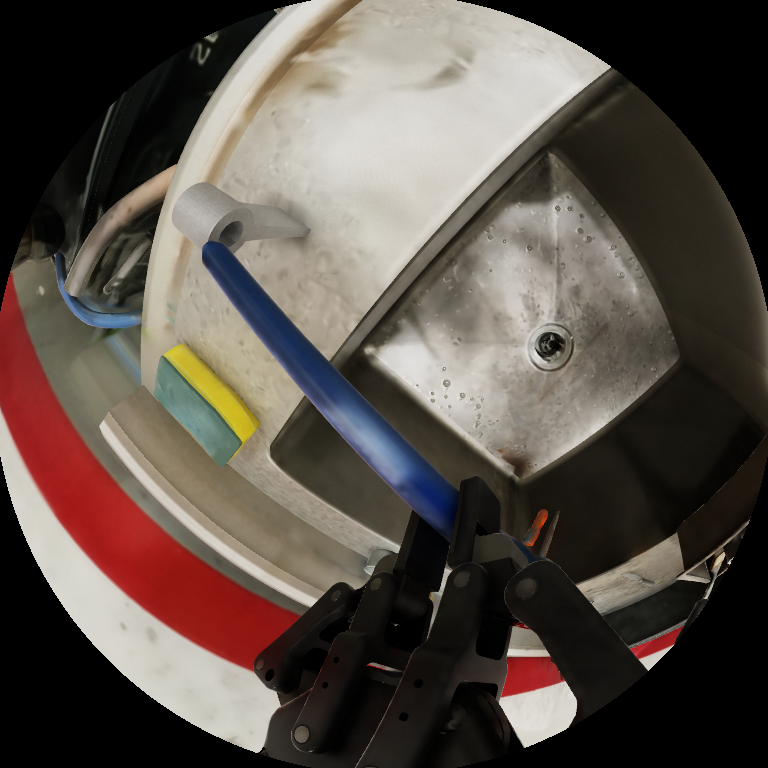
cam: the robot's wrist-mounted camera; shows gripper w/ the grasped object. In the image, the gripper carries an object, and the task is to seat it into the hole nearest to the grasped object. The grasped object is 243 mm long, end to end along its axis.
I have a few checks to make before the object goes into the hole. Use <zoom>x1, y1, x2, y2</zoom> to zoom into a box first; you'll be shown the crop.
<zoom>100, 170, 290, 360</zoom>
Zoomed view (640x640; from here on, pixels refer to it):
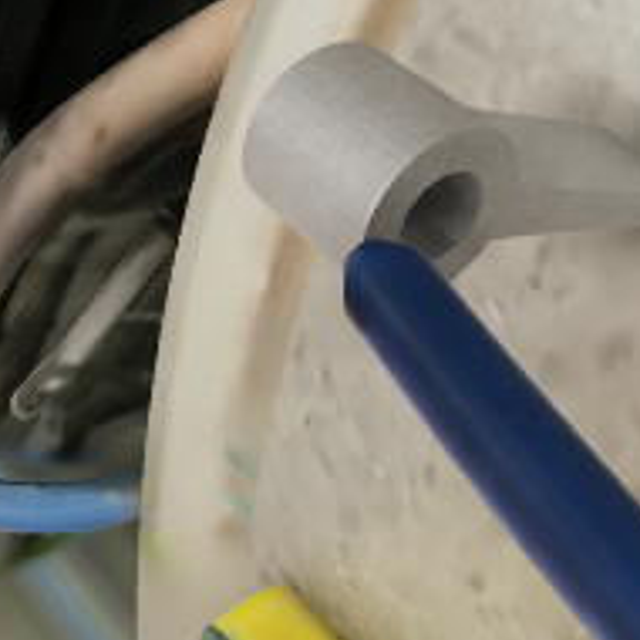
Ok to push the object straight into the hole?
Not yet. Tilt the object's rear end 9° up in the image and 3° closer to the camera, pivoting on its leading end. Shift the object 8.4 mm up in the image and 9.8 mm farther from the camera. Then slide it straight in.
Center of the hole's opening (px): (441,218)
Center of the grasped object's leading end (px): (363,257)
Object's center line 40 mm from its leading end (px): (586,532)
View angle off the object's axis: 54°
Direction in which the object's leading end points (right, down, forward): [-0.65, -0.74, -0.19]
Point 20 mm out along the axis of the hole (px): (555,306)
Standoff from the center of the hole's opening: 2.4 mm
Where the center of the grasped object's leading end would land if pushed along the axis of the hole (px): (351,247)
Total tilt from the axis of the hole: 9°
